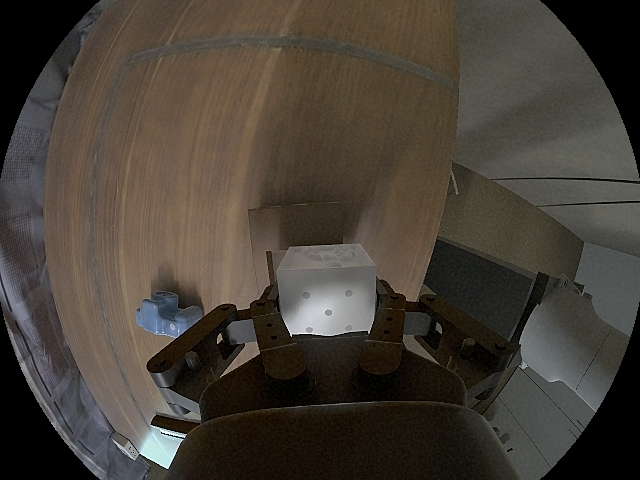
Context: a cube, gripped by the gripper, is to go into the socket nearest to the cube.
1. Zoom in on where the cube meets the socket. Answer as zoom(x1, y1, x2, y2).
zoom(200, 150, 400, 350)
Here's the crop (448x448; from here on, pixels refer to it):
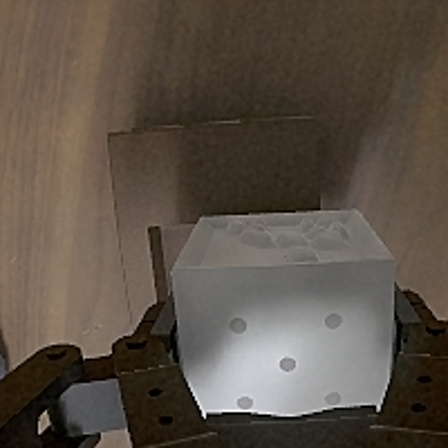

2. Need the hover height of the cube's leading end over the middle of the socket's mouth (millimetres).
19.8 mm

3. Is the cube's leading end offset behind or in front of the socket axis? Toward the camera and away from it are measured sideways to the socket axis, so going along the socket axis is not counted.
in front

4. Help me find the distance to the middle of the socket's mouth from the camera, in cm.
19.7 cm

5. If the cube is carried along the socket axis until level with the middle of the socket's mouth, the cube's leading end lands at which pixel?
(281, 269)

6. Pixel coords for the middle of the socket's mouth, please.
(223, 290)

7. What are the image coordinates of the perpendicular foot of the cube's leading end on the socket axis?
(219, 310)

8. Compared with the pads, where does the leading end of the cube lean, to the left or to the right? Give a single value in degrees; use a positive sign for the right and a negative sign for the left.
0

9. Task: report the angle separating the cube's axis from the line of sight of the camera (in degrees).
22°

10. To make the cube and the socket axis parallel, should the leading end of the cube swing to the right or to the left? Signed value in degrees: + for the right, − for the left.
0

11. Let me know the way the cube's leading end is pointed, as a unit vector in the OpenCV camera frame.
[0.00, -0.21, 0.98]

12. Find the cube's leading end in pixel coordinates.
(282, 287)

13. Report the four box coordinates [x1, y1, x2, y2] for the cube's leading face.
[199, 208, 358, 356]

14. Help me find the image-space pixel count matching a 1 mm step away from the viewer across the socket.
2.4

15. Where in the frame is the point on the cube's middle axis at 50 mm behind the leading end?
(287, 359)
